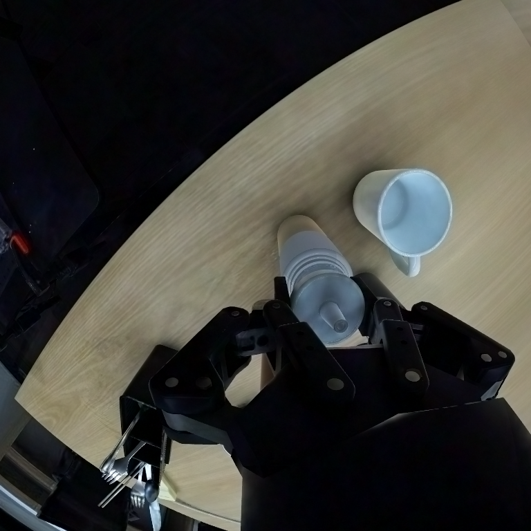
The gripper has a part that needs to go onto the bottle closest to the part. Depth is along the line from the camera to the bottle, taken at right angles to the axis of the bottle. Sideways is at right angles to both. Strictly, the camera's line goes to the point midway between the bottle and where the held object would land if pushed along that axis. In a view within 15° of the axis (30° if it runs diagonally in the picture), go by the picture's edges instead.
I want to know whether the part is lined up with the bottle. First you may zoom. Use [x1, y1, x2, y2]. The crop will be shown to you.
[260, 220, 410, 370]
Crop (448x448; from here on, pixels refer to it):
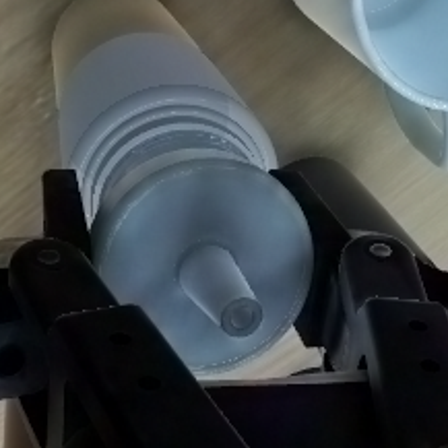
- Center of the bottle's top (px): (184, 218)
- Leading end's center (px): (194, 255)
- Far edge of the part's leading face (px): (230, 347)
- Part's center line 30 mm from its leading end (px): (236, 309)
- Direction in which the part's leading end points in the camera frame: [0.00, -0.12, 0.99]
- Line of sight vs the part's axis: 20°
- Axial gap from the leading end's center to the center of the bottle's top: 1.99 cm
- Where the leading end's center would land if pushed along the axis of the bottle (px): (176, 210)
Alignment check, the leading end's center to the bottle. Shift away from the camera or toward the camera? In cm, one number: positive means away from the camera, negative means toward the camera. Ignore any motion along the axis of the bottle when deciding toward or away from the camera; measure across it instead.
0.25
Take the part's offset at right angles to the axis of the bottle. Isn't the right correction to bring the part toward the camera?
No
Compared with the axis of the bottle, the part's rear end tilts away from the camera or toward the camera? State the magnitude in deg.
Toward, 11°
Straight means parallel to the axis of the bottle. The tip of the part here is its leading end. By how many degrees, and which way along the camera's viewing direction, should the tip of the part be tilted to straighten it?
11° toward the camera
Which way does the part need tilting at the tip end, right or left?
Right
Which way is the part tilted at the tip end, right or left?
Left
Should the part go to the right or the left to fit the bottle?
It should go to the right.
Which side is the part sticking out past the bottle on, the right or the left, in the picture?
left
